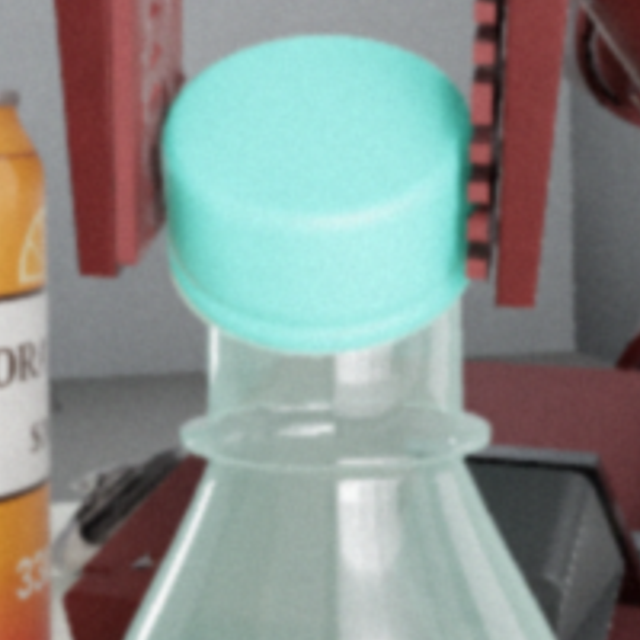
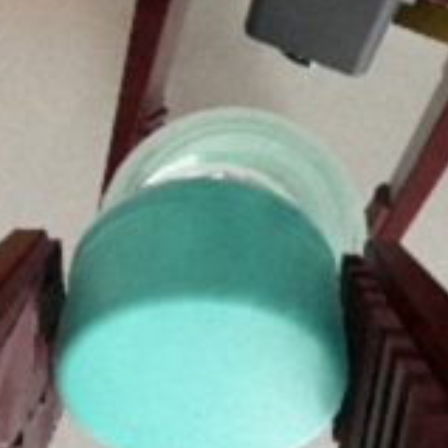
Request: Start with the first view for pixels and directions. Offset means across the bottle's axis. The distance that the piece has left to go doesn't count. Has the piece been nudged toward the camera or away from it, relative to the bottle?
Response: Toward it
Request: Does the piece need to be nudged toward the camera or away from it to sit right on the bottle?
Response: Away from it
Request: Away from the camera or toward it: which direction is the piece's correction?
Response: Away from the camera.
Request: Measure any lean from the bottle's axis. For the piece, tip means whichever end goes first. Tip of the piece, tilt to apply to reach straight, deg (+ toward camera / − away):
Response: 37°
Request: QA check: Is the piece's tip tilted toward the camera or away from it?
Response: The tip is tilted 37° away from the camera.
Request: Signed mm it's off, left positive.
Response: 1 mm
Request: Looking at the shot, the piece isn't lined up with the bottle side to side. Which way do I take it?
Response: Right
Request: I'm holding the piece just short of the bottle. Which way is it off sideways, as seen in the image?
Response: Left.
